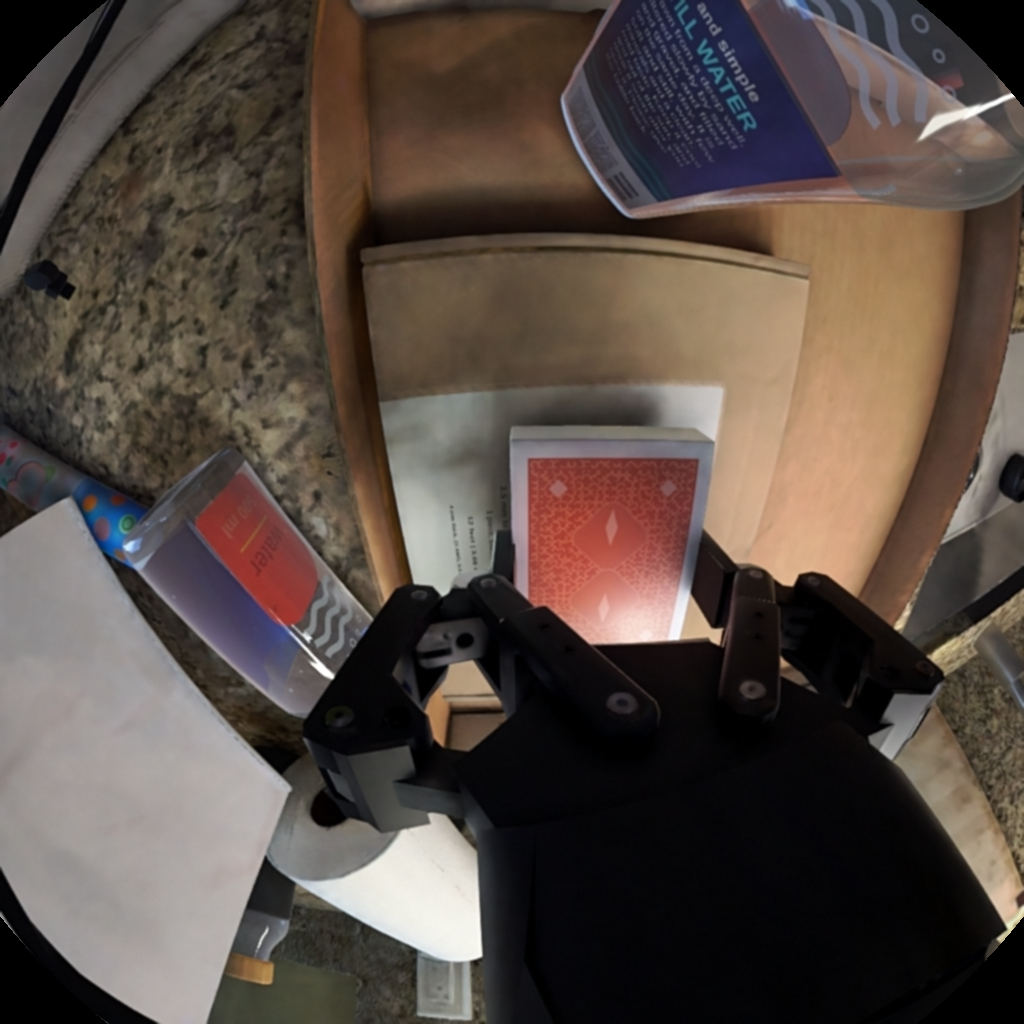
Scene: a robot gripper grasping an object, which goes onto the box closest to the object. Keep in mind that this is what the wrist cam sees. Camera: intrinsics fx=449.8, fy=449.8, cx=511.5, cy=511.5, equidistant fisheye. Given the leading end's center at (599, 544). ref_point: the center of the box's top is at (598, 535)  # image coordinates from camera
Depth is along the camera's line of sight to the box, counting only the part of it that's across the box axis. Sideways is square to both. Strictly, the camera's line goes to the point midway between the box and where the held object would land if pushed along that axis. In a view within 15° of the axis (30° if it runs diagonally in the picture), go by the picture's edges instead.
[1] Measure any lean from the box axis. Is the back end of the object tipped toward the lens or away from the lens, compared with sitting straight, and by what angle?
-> Toward the lens, 9.5°

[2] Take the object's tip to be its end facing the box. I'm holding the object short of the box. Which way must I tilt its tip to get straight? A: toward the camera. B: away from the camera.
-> A

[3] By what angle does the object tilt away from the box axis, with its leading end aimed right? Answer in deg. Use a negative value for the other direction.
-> 0.5

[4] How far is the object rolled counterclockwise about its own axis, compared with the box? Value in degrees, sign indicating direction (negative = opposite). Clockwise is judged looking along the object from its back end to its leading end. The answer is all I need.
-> -1.0

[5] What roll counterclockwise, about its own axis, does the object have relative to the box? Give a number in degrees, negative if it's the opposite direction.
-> -1.0

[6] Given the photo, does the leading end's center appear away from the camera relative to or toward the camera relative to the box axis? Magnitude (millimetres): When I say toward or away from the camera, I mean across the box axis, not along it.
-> toward, 7.6 mm

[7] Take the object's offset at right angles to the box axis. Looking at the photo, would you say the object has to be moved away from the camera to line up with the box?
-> Yes

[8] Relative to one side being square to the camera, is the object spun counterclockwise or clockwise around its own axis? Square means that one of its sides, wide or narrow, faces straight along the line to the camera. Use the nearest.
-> clockwise
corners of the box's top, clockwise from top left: (357, 246), (813, 263), (704, 677), (442, 702)
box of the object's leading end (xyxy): [510, 425, 696, 639]
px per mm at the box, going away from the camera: 1.9
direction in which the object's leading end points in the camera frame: [0.02, -0.41, 0.91]
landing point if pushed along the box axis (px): (591, 521)
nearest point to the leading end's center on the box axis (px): (605, 558)
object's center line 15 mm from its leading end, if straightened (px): (608, 569)
